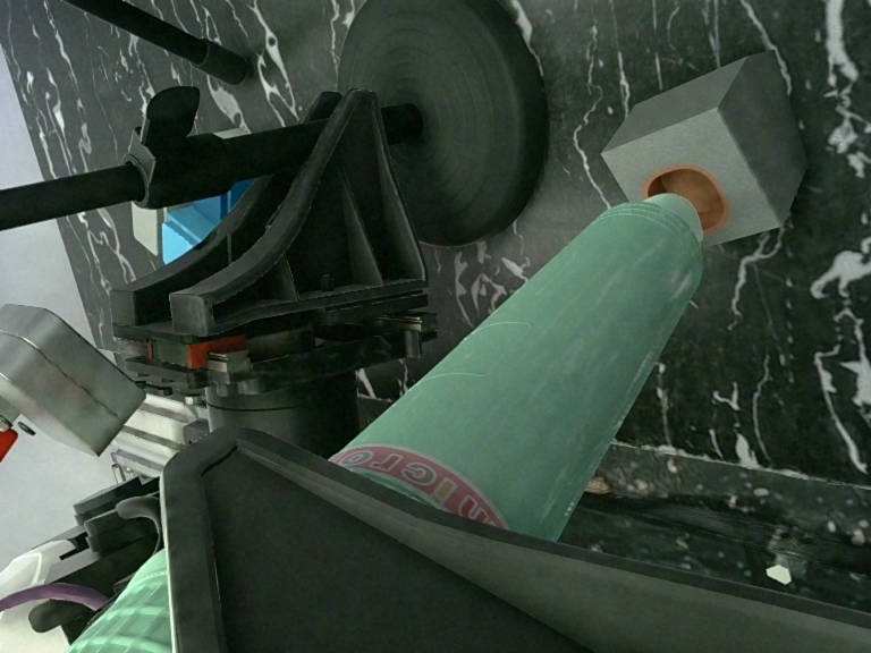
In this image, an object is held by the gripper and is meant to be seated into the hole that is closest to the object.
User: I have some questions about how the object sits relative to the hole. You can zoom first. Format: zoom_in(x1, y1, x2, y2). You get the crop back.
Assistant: zoom_in(490, 110, 830, 450)
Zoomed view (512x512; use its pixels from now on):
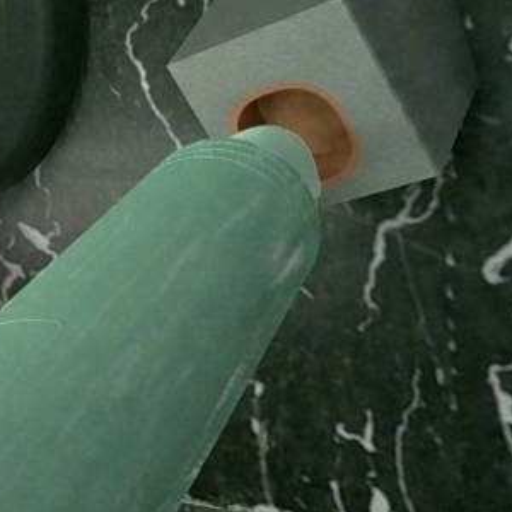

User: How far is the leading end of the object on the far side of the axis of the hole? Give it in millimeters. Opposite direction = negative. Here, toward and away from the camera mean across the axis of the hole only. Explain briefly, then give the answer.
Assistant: Leading end at (273, 167), hole at (293, 138)
Gap along the axis ≈ 13.6 mm
Pushed straight in, it lands at (294, 130)
Its miss has a component of 7.3 px towards the camera
Scale that way ≈ 4.07 px/mm
Offset = 7.3 / 4.07 = 1.8 mm
Answer: -1.8

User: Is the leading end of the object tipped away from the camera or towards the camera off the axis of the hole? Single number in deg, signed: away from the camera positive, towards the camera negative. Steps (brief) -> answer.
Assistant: If it were straight, the object would be seen about 38° from end-on
It's seen about 20° from end-on
Its back end leans 38 - 20 = 18° towards the camera, so its leading end points away from the camera
Answer: 18
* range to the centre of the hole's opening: 28.4 cm
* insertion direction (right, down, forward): [0.48, -0.63, 0.61]
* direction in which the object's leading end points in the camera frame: [0.44, -0.38, 0.81]
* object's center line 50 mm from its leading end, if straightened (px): (183, 327)
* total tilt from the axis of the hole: 19°
